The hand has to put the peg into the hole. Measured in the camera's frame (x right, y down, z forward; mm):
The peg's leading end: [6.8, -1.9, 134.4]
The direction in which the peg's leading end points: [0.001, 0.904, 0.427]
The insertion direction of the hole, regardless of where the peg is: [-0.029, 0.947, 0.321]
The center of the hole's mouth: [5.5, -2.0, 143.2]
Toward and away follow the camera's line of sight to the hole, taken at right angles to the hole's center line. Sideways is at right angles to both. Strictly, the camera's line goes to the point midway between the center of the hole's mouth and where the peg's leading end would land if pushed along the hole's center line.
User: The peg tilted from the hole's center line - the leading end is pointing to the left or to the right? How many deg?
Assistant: right, 1 degree

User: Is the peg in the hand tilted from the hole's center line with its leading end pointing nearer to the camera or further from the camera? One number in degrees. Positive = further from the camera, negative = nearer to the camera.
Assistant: +7

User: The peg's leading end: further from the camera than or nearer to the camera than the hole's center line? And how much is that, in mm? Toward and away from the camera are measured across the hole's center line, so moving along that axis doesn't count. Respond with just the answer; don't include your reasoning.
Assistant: nearer, 8.3 mm

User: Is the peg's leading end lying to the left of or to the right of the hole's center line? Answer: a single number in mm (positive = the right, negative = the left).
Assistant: +1.6
